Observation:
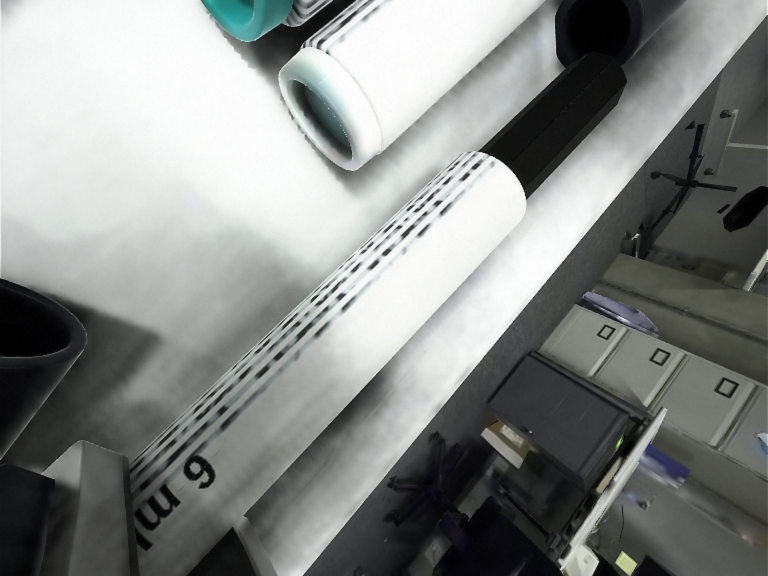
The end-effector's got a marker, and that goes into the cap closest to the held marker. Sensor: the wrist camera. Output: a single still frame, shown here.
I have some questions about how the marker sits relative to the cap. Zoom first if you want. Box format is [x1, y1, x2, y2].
[450, 0, 740, 290]
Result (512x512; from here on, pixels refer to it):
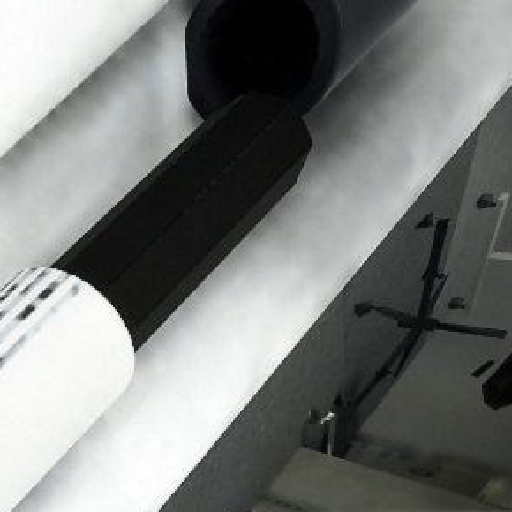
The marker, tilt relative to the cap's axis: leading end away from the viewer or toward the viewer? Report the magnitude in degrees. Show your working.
Leading end at (252,149)
30 mm back along its center line: (109,291)
If it were straight, that would be at (104,291)
The difference has a component of 4.7 px toward the viewer
At about 6.2 px/mm, that's 4.7 / 6.2 = 0.8 mm
Its tail end leans asin(0.8 / 30) = 2° that way, so its leading end points away from the viewer
Answer: 2 degrees away
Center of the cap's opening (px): (254,56)
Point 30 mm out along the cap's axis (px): (106,189)
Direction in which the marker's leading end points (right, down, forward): [0.69, -0.68, 0.23]
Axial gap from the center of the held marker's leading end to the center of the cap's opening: 8.4 mm
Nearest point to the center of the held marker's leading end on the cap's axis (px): (215,91)
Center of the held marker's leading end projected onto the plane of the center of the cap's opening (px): (290,113)
